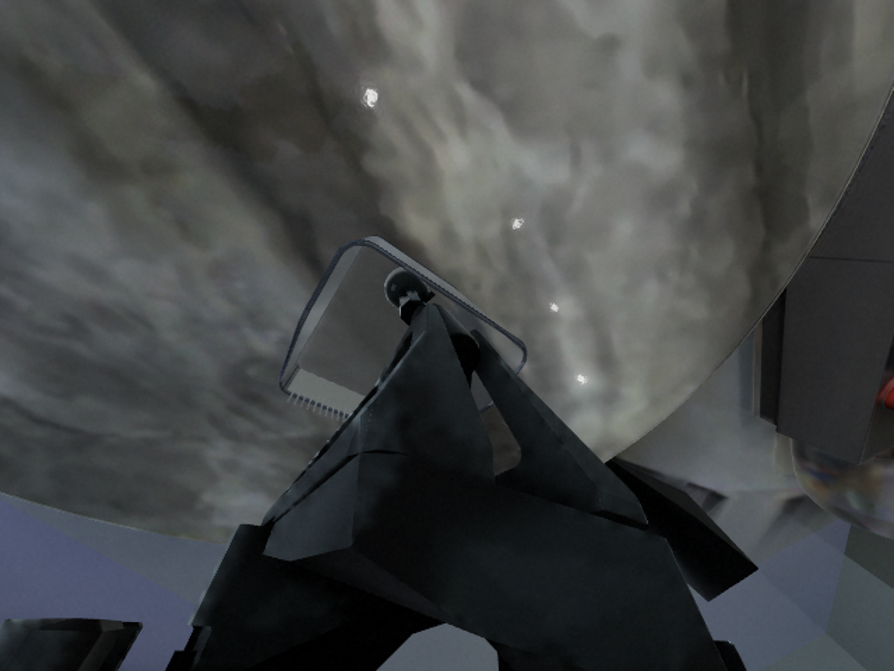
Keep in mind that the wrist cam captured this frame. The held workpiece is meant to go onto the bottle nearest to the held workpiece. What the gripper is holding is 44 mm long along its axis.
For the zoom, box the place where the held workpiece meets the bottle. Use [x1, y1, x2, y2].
[360, 240, 500, 380]
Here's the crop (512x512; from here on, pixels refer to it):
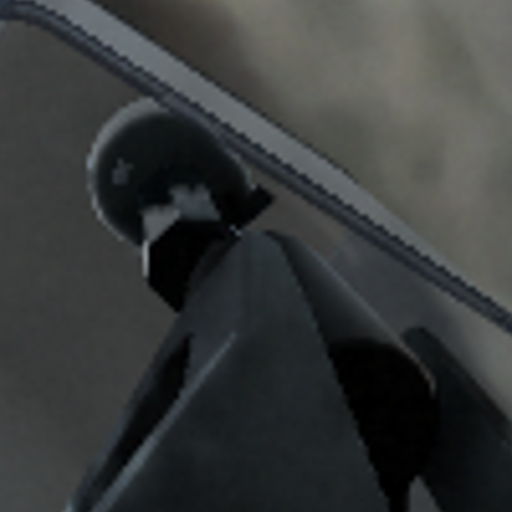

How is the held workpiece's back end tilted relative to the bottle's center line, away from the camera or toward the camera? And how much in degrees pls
Hard to tell from this view: probably between 12° toward and 19° away. A closer look or another angle would help.

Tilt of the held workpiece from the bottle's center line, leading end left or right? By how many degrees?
Can't tell exactly from this view: somewhere between 7° left and 23° right. A closer look or another angle would help.

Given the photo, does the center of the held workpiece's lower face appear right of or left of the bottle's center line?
Right

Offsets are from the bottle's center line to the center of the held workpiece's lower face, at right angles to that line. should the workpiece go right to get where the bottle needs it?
no

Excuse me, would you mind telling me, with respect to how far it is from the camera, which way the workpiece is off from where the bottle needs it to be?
Too far from the camera

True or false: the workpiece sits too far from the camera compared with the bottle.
True
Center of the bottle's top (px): (198, 266)
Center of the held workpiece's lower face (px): (259, 304)
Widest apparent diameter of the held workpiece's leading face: 153 px
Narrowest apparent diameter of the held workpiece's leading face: 143 px
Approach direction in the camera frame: [-0.20, -0.35, 0.91]
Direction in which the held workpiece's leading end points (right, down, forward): [-0.26, -0.32, 0.91]

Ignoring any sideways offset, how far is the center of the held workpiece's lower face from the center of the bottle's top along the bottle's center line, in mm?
Can't tell exactly at this size: about 15 to 31 mm. A closer look would help.
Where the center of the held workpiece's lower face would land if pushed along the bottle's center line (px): (240, 265)
